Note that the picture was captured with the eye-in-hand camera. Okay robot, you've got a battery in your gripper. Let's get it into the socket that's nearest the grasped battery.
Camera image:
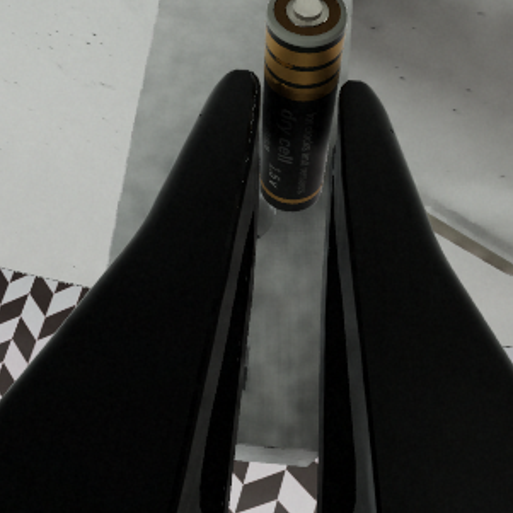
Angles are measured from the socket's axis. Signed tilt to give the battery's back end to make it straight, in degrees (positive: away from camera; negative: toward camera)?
-8°
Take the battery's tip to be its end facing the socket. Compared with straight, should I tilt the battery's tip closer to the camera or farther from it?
Farther from the camera.
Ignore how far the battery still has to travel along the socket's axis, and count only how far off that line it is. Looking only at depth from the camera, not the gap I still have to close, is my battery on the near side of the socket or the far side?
It's on the far side.
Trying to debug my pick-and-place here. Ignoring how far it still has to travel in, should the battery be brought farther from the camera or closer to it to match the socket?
Closer
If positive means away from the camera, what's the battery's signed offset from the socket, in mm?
+2.2 mm
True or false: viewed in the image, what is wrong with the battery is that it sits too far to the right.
True
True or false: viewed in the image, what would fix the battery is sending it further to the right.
False
